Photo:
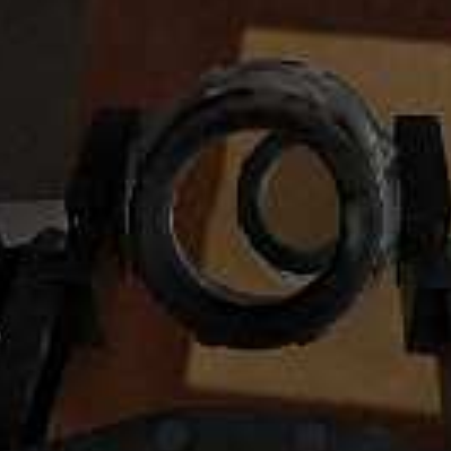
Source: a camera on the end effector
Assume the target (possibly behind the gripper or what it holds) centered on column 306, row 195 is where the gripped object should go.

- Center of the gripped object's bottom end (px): (271, 184)
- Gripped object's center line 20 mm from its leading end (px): (265, 196)
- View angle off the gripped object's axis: 6 degrees
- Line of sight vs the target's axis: 10 degrees
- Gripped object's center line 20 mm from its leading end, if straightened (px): (246, 179)
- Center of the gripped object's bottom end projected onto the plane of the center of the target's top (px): (306, 192)
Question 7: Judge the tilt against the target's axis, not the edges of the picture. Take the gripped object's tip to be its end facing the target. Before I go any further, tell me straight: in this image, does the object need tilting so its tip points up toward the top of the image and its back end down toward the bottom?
No
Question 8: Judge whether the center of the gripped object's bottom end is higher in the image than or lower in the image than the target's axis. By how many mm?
1 mm higher
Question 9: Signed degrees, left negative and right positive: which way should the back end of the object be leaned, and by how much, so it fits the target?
-9°
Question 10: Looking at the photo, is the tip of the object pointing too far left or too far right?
It's pointing too far left.
